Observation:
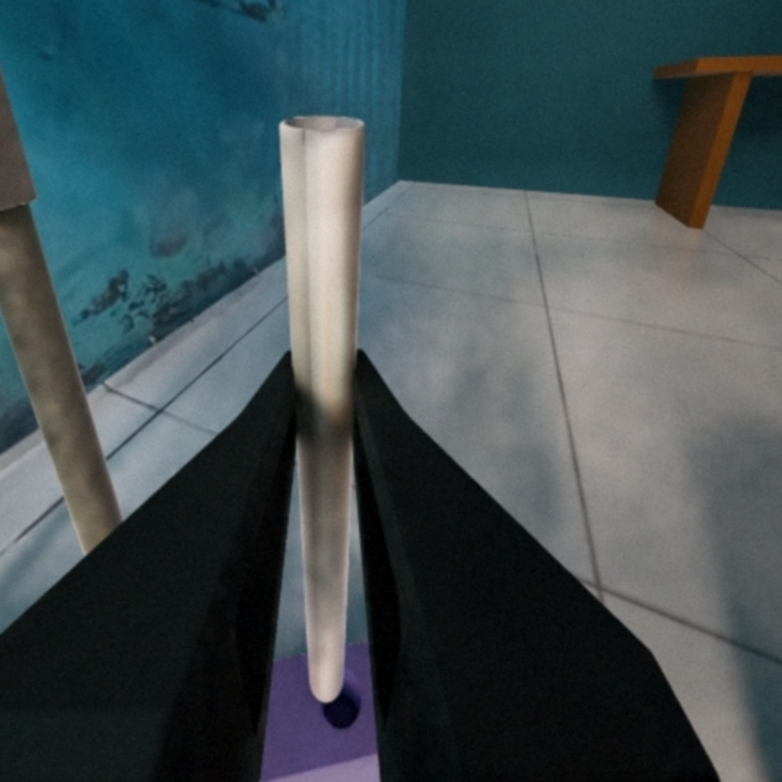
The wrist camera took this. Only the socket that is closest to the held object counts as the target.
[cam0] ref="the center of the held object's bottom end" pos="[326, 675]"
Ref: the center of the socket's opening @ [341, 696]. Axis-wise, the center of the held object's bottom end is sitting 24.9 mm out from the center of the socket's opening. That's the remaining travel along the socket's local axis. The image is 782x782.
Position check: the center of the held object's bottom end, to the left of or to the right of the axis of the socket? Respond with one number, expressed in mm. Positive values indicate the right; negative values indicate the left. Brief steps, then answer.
Lower end at [326, 675], socket at [341, 696]
Gap along the axis ≈ 24.9 mm
Pushed straight in, it lands at [327, 705]
Its miss has a component of 14.1 px to the left
Scale that way ≈ 2.09 px/mm
Offset = 14.1 / 2.09 = 6.7 mm
So: -6.7

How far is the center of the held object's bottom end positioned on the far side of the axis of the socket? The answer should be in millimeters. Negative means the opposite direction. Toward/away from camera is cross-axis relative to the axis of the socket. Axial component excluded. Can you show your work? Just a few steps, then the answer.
Lower end at [326, 675], socket at [341, 696]
Gap along the axis ≈ 24.9 mm
Pushed straight in, it lands at [327, 705]
Its miss has a component of 8.9 px nearer to the camera
Scale that way ≈ 3.16 px/mm
Offset = 8.9 / 3.16 = 2.8 mm
So: -2.8

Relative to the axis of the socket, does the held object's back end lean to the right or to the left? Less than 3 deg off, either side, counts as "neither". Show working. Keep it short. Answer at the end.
Lower end at [326, 675]
50 mm back along its center line: [326, 624]
If it were straight, that would be at [325, 605]
The difference has a component of 1.1 px to the right
At about 2.47 px/mm, that's 1.1 / 2.47 = 0.4 mm
Its back end leans asin(0.4 / 50) = 0° that way
So: neither

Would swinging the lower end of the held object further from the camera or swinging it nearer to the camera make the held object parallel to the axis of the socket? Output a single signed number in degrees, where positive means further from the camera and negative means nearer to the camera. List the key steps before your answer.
If it were straight, the held object would be seen about 22° from end-on
It's seen about 15° from end-on
Its back end leans 22 - 15 = 7° nearer to the camera, so its lower end points further from the camera
So: -7

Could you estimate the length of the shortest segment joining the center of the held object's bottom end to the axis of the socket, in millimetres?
7.3 mm
